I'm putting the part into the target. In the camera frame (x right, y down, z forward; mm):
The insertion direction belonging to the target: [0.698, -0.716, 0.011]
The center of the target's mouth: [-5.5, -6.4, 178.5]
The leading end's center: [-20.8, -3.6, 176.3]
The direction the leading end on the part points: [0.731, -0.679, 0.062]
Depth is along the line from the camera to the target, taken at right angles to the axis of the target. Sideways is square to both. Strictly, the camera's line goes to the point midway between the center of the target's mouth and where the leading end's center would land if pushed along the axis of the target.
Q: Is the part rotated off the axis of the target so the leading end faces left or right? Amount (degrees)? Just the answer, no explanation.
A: Right, 3°
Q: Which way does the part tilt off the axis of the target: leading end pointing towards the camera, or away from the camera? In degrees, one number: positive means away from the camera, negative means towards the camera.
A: 3
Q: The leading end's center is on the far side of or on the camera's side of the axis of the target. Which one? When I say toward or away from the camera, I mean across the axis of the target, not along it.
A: Camera's side
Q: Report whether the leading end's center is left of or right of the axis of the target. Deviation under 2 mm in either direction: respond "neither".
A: Left
